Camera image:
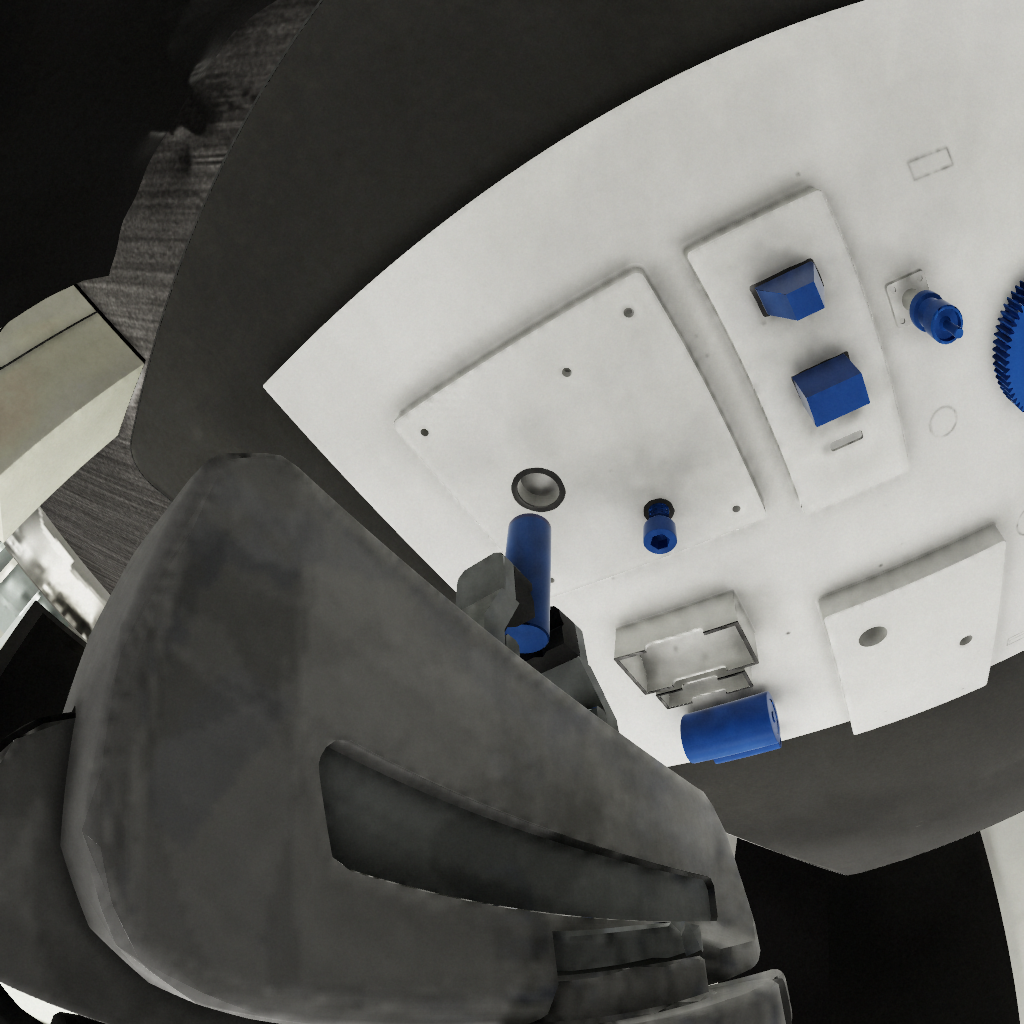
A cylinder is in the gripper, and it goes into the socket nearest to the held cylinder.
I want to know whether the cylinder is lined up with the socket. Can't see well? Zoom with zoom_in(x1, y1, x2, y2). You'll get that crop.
zoom_in(430, 450, 710, 730)
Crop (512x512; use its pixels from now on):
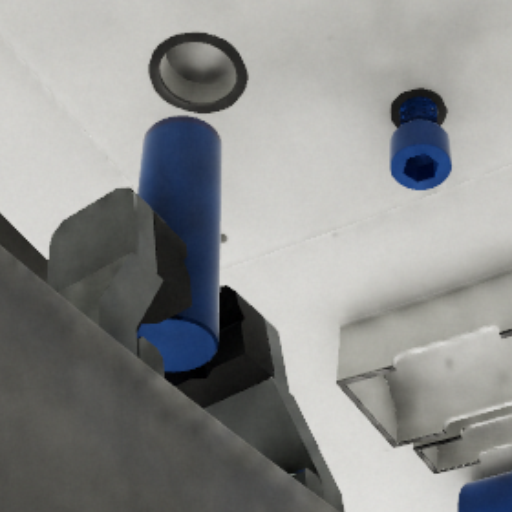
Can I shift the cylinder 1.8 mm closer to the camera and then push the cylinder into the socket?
Not yet. Swing the cylinder's back end 7° left, pivoting on its leading end. Then make that move, and guide it straight in.
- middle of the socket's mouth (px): [197, 74]
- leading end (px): [182, 144]
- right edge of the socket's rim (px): [235, 83]
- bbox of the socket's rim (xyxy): [159, 42, 236, 105]
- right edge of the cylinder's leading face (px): [221, 150]
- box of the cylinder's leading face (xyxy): [142, 113, 222, 173]
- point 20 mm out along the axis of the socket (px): [183, 132]
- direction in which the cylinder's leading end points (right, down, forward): [0.06, -0.64, 0.77]
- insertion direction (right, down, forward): [0.18, -0.62, 0.76]
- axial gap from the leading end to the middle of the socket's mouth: 21.5 mm
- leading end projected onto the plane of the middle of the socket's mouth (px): [197, 81]
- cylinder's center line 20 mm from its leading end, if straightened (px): [165, 213]
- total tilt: 7°
